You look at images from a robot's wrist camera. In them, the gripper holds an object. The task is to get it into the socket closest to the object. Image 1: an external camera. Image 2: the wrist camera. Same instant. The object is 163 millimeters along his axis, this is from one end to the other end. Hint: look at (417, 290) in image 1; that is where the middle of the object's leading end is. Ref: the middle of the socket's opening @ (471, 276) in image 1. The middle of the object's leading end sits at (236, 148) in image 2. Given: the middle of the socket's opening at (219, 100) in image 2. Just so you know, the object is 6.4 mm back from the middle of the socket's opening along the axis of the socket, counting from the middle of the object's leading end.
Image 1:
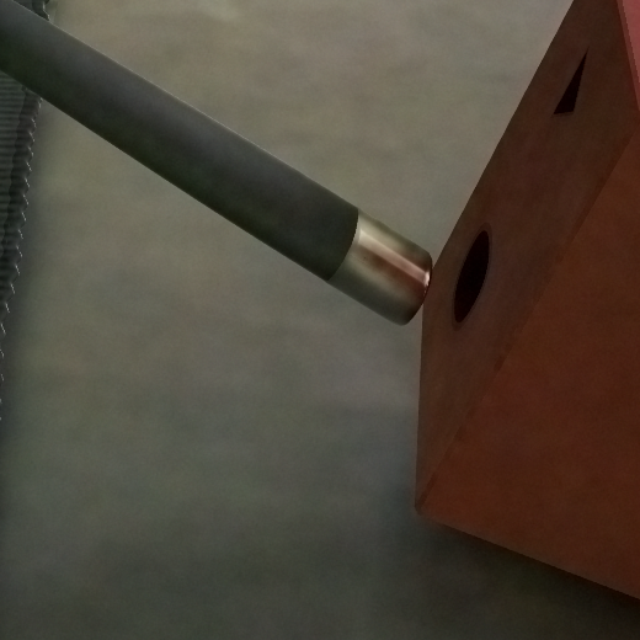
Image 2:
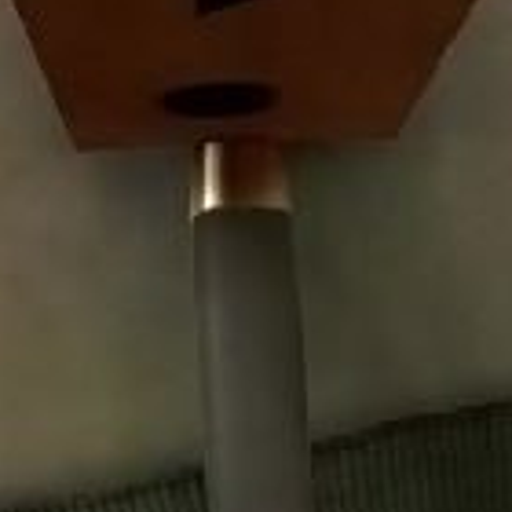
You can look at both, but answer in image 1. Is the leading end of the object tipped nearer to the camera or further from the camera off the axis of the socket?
Further
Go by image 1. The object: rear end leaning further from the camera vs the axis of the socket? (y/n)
No
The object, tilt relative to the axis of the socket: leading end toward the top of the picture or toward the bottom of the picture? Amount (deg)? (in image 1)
7.7 degrees down
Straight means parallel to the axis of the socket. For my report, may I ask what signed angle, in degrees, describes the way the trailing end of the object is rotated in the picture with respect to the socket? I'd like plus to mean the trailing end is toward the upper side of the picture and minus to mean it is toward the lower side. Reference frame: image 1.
+7.7°
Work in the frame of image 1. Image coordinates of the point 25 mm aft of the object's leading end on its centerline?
(260, 202)
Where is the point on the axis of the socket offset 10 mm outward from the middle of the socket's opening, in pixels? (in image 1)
(404, 250)
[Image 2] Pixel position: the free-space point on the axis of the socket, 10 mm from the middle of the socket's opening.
(223, 161)
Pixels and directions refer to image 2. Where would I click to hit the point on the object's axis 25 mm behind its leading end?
(247, 301)
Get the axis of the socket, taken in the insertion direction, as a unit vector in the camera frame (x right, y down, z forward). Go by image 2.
[-0.06, -1.00, 0.05]
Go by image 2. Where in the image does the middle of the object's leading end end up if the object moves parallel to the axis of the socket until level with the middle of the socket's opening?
(233, 110)
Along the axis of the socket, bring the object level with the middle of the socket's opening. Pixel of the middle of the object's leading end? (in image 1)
(459, 307)
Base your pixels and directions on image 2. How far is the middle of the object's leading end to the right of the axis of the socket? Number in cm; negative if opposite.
0.21
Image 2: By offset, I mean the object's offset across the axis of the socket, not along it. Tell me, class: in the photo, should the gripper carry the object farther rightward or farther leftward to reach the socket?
It should carry it farther leftward.
